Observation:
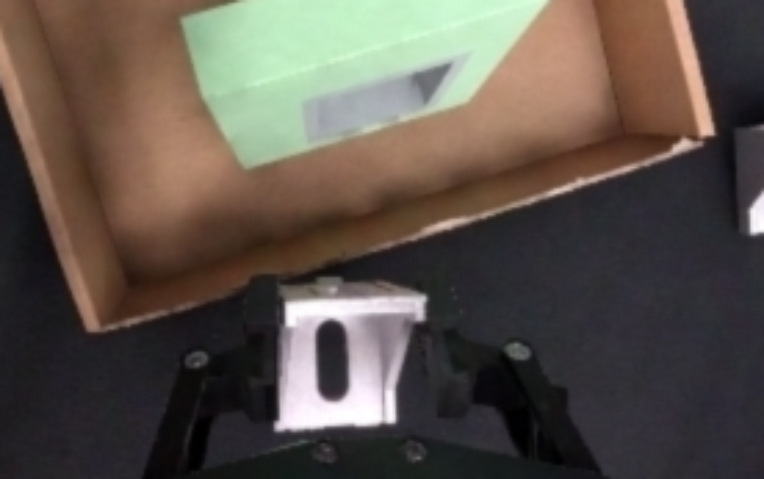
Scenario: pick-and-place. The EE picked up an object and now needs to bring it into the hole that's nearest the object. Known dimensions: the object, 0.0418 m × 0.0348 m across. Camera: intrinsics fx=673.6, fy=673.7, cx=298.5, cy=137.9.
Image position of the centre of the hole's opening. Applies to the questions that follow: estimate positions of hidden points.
x=378, y=104
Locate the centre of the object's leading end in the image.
x=339, y=281
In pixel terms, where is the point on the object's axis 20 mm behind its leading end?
x=342, y=358
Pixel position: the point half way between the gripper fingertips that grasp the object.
x=348, y=309
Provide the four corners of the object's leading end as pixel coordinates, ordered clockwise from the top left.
x=314, y=277, x=341, y=276, x=368, y=286, x=337, y=287
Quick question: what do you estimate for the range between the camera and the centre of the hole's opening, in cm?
19.2 cm
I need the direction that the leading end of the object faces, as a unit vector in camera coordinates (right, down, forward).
[-0.03, -0.99, 0.12]
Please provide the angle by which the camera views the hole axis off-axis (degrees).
77
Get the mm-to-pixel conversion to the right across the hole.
3.6
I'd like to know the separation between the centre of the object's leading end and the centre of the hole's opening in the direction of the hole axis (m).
0.0433
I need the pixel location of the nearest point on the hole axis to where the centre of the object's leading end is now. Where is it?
x=429, y=253
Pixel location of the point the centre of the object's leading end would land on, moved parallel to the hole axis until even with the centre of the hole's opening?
x=293, y=131
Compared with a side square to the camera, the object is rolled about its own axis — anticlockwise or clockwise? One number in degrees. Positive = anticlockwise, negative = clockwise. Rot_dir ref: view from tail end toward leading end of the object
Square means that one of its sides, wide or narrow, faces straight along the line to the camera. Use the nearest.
-11
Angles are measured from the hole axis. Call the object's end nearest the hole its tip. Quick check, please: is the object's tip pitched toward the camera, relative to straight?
Yes
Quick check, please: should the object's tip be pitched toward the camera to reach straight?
No
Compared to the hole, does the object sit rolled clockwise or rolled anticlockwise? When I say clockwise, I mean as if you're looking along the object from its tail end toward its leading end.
clockwise
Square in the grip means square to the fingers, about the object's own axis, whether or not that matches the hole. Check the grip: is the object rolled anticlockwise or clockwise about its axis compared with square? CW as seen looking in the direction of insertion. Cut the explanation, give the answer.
clockwise
